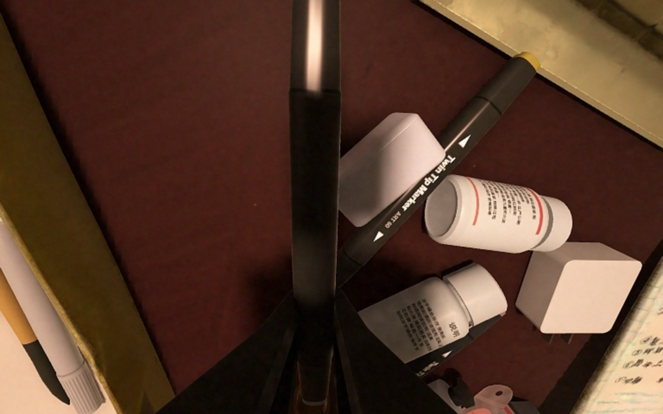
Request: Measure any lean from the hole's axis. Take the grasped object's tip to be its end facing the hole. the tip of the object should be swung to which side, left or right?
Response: left

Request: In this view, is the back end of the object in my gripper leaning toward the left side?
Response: Yes

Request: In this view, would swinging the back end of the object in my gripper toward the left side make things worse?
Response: Yes

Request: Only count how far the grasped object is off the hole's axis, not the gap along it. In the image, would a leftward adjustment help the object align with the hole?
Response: Yes

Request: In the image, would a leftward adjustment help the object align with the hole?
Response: Yes

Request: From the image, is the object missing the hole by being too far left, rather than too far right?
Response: No

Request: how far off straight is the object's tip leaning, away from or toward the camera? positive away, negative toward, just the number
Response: +1.9°

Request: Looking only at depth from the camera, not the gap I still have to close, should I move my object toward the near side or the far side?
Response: Toward the far side.
